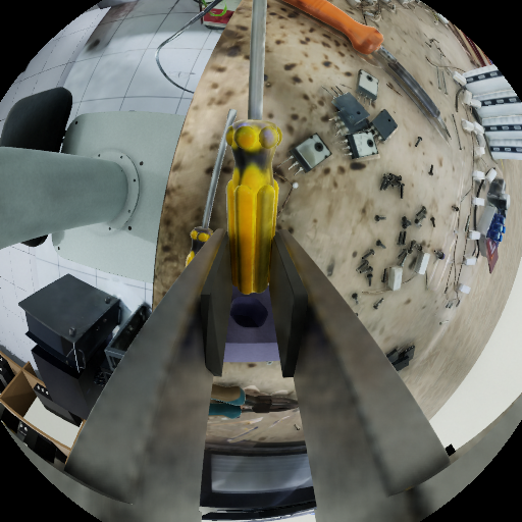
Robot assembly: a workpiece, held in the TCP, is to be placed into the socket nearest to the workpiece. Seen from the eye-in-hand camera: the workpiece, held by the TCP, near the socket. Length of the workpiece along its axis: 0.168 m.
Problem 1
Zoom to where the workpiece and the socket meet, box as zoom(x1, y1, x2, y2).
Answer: zoom(130, 120, 370, 360)
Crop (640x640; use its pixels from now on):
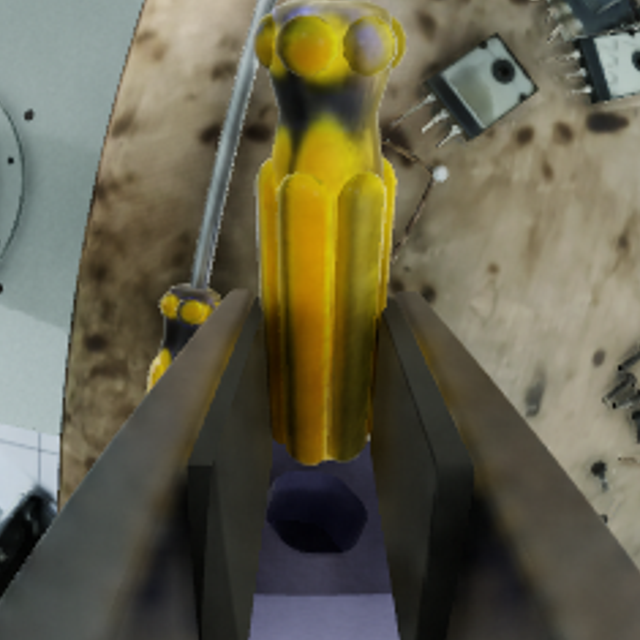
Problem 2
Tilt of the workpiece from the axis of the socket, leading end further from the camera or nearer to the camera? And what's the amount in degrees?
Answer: Further, 3°
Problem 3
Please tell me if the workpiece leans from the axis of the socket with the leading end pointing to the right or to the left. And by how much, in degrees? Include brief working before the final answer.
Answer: Leading end at (321, 437)
50 mm back along its center line: (326, 155)
If it were straight, that would be at (411, 167)
The difference has a component of 82.6 px to the left
At about 7.59 px/mm, that's 82.6 / 7.59 = 10.9 mm
Its back end leans asin(10.9 / 50) = 13° that way, so its leading end points to the right
=> Right, 13°
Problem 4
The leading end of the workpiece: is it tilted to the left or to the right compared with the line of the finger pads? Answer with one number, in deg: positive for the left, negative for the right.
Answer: 0
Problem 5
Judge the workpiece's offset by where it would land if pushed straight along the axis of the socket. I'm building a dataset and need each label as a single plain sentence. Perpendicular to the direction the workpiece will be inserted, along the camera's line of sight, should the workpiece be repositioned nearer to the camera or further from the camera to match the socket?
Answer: It should be repositioned nearer to the camera.
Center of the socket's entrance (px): (315, 510)
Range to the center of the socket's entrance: 10.3 cm
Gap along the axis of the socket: 10.8 mm
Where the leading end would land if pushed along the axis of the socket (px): (308, 477)
